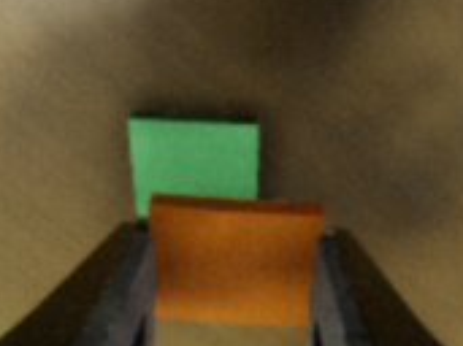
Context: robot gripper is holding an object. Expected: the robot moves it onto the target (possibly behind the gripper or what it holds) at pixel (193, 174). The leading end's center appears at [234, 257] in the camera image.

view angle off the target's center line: 39 degrees
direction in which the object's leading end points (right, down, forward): [0.06, -0.44, 0.90]
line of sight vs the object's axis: 46 degrees
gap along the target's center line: 30.4 mm
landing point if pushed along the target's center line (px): [245, 144]
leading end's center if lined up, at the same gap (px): [171, 287]
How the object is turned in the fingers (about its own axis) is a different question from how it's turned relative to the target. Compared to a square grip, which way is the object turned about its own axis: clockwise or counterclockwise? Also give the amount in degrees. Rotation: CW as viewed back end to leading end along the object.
0 degrees
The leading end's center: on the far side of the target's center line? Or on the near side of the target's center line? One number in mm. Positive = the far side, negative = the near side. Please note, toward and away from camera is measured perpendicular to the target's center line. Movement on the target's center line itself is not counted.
-9.0
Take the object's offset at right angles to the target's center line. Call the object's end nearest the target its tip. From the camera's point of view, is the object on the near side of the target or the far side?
The near side.
